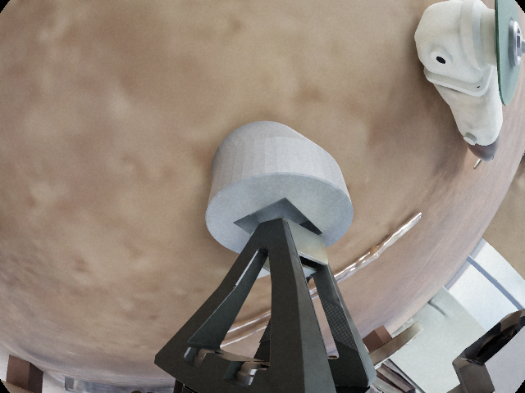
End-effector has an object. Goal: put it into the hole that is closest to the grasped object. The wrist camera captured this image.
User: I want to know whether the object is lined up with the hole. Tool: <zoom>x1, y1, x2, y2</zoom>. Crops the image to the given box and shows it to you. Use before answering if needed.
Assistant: <zoom>210, 140, 380, 310</zoom>
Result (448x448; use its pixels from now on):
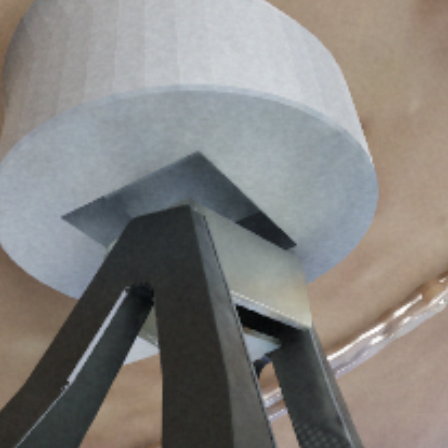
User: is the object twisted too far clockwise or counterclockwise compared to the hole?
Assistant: counterclockwise
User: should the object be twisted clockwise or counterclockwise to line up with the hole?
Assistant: clockwise
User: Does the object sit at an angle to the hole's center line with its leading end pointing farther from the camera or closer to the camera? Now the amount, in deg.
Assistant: closer, 0.8°
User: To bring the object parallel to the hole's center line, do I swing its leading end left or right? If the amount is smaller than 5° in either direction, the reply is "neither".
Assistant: neither
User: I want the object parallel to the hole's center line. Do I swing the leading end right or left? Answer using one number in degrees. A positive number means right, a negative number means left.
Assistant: -0.3
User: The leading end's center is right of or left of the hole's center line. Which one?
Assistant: right
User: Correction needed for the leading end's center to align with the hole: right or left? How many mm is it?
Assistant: left, 3.8 mm
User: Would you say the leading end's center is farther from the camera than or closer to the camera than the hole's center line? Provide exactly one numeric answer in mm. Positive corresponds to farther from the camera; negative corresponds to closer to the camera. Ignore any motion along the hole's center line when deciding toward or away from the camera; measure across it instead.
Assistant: 5.5
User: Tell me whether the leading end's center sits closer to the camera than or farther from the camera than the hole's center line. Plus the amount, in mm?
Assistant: farther, 5.5 mm
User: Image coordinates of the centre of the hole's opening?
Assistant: (184, 233)
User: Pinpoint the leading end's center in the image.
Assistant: (204, 249)
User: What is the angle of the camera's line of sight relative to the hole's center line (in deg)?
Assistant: 56.6°
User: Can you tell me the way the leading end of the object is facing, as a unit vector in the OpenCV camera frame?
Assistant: [0.02, -0.76, 0.65]
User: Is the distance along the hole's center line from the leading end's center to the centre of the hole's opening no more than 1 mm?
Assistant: yes
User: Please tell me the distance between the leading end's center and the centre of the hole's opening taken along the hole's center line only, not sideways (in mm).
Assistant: 0.7 mm
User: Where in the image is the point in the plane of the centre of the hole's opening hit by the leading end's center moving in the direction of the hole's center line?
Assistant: (204, 246)
